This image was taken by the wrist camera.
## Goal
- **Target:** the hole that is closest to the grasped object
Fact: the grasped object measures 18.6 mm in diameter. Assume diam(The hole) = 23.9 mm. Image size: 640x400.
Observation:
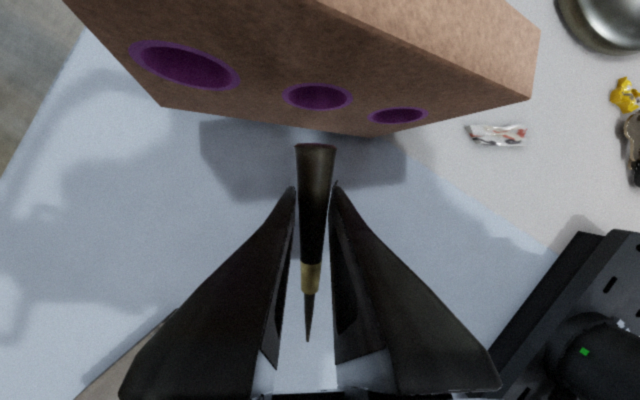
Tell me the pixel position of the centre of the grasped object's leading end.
[316, 142]
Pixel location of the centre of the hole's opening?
[317, 99]
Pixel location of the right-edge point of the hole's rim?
[346, 100]
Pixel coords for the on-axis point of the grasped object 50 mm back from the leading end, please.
[311, 250]
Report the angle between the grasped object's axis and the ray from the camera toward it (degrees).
89°
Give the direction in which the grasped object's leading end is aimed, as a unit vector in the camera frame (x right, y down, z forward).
[0.05, -0.97, -0.25]
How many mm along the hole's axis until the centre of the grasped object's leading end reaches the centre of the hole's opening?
17.6 mm
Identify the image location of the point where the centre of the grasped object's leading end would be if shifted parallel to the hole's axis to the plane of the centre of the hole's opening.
[317, 98]
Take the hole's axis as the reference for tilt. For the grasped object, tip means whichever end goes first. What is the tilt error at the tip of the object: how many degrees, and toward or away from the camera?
8° toward the camera
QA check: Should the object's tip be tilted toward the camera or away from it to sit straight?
The tip should be tilted 8° away from the camera.
